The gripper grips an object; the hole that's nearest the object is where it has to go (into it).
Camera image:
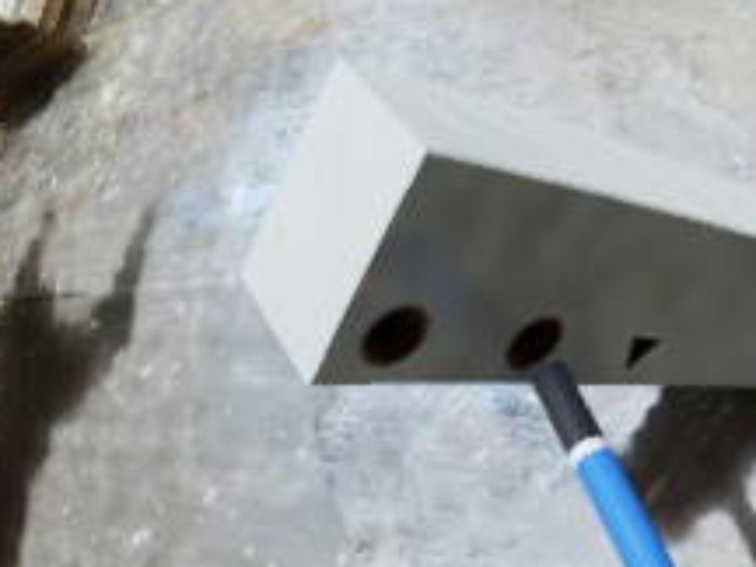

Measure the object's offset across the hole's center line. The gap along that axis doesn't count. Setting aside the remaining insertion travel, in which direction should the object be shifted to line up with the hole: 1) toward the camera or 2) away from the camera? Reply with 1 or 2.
1

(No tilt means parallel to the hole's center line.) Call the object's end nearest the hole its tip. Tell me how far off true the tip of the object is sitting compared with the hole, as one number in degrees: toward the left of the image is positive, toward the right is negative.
-11°

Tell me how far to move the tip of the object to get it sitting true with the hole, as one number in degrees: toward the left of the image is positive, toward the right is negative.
11°

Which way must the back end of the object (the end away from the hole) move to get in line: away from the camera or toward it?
Away from the camera

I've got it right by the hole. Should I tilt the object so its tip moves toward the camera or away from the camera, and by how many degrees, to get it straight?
Tip toward the camera, 5°
